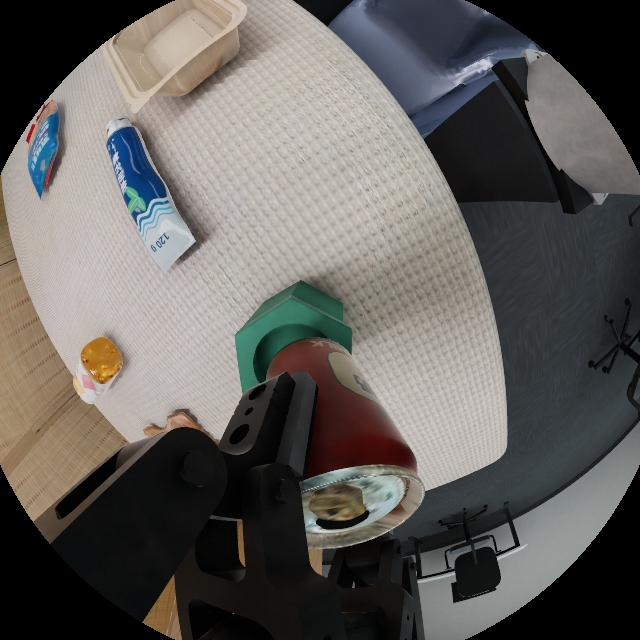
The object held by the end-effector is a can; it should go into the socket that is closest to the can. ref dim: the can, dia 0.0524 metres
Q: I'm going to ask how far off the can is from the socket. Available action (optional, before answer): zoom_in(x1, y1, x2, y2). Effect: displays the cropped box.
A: zoom_in(180, 280, 500, 600)
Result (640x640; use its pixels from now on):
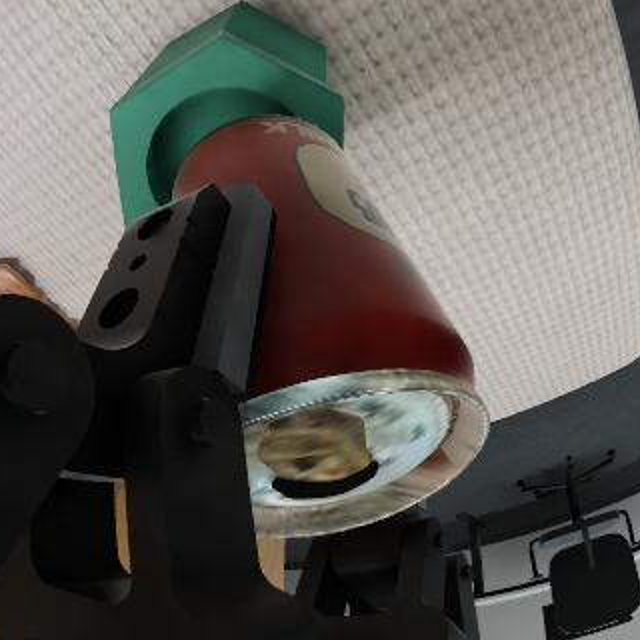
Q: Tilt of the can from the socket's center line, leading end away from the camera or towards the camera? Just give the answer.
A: Towards
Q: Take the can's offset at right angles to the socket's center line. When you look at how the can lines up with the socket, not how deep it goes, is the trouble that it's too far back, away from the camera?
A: Yes
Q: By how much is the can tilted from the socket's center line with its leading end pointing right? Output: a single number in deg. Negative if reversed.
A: -1
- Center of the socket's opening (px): (230, 170)
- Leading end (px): (264, 198)
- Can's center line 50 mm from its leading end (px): (293, 319)
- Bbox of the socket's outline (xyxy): [146, 87, 313, 243]
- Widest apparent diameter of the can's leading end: 180 px
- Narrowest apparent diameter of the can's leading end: 155 px
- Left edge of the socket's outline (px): (147, 179)
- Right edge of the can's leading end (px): (352, 184)
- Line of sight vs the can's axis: 31 deg
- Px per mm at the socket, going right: 3.1
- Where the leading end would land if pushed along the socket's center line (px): (259, 175)
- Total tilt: 6 deg
